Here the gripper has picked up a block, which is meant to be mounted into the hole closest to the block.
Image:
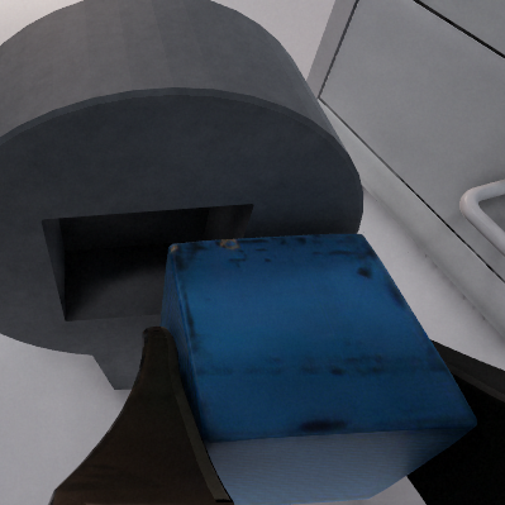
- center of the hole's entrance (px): (144, 272)
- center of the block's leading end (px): (246, 295)
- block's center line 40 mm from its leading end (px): (290, 431)
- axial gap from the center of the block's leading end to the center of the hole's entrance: 6 mm
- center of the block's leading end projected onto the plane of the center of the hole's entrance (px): (241, 278)
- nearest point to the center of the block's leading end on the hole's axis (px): (147, 289)

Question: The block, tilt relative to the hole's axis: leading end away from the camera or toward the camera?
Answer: away

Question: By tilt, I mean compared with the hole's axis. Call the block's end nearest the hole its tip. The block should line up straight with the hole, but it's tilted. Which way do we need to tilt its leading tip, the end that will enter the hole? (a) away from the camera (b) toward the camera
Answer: b

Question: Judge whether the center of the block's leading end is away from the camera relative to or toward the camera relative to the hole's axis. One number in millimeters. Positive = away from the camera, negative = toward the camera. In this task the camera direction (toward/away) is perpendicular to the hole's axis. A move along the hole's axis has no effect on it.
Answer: +14

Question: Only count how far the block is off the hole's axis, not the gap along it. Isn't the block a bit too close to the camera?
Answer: No

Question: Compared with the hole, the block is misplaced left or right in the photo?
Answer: Right

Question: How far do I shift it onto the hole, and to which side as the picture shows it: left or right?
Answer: 27 mm to the left

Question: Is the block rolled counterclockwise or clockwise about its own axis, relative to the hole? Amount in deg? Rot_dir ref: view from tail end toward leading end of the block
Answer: clockwise, 1°

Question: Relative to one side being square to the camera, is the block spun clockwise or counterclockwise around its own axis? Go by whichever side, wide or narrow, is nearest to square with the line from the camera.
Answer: clockwise
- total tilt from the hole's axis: 6°
